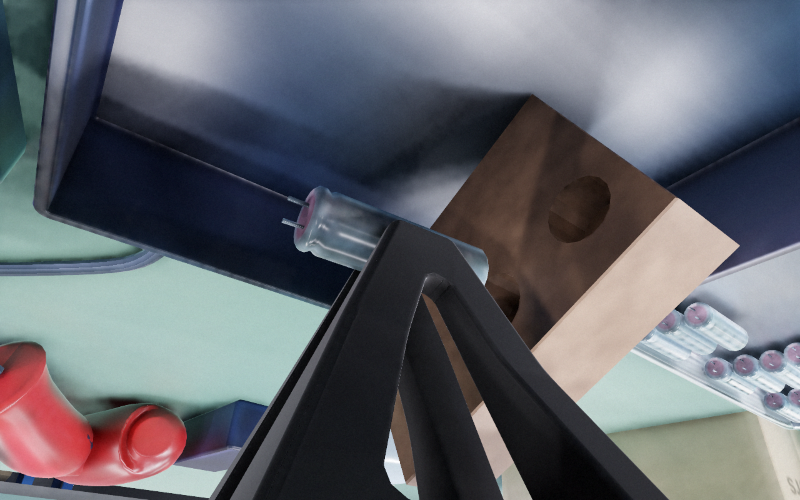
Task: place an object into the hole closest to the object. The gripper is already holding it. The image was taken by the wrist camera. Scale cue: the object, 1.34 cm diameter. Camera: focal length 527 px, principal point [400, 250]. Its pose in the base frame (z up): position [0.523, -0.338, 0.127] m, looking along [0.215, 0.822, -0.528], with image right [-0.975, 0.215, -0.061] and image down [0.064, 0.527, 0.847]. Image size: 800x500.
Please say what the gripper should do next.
Swing the object's rear end 4° toward the top of the picture and 6° to the near side, pivoting on its leading end. Shift the object 4 mm toward the bottom of the picture and 8 mm to the far side. Then slide it straight in.

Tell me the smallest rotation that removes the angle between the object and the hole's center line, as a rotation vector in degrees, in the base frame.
[0, 0, -7]

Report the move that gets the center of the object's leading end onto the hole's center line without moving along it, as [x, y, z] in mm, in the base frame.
[6.8, 5.7, -1.9]

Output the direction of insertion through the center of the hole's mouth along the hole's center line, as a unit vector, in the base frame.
[-0.64, 0.77, 0.00]

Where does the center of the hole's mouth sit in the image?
[494, 304]

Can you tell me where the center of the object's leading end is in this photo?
[471, 277]

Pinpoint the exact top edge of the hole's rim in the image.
[508, 273]

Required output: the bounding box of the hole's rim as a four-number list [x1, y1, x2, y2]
[470, 273, 520, 337]

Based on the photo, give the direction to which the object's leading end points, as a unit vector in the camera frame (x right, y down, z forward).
[0.86, 0.32, 0.40]

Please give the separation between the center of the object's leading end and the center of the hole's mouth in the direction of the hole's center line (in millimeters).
17

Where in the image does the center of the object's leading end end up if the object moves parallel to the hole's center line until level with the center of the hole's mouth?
[521, 300]

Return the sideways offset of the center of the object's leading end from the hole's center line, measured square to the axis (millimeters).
9
